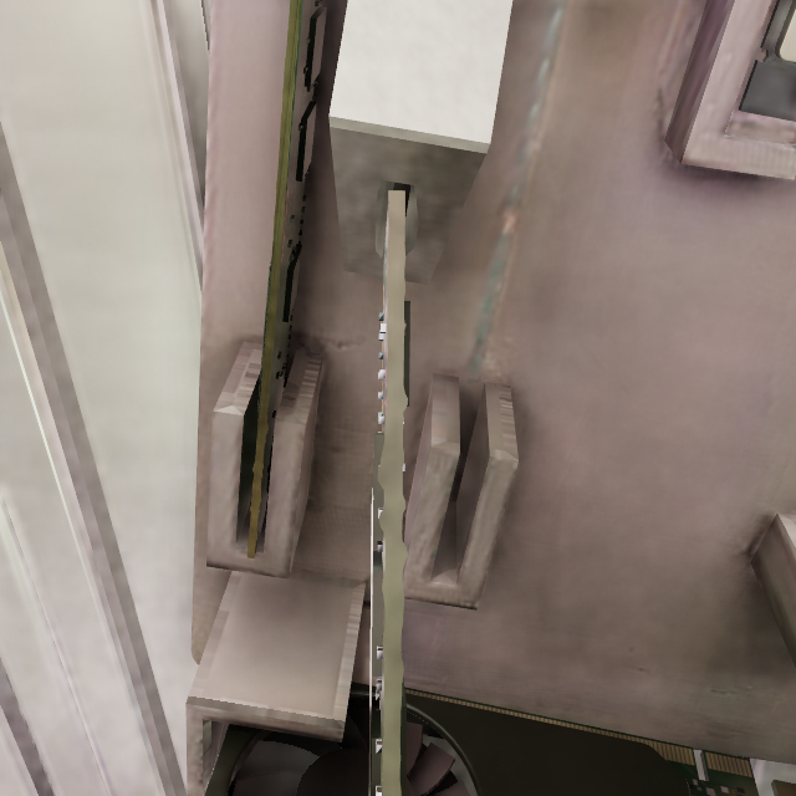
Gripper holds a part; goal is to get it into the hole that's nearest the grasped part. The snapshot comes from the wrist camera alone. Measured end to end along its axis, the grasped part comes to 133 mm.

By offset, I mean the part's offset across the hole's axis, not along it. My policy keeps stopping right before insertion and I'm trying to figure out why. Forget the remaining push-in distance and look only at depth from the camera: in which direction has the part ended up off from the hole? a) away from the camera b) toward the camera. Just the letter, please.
b
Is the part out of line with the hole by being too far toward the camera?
Yes
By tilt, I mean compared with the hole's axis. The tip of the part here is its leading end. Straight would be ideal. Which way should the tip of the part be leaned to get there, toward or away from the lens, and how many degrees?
Away from the lens, 2°
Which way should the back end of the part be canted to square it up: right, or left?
It should be canted left.
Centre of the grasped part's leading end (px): (392, 232)
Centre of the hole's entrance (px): (396, 228)
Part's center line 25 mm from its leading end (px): (389, 498)
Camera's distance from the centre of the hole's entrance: 9.4 cm
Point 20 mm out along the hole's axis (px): (366, 414)
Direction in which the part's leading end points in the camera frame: [0.01, -1.00, 0.02]
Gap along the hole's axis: 3 mm
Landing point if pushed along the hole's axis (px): (397, 201)
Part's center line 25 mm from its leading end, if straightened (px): (350, 495)
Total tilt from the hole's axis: 9 degrees
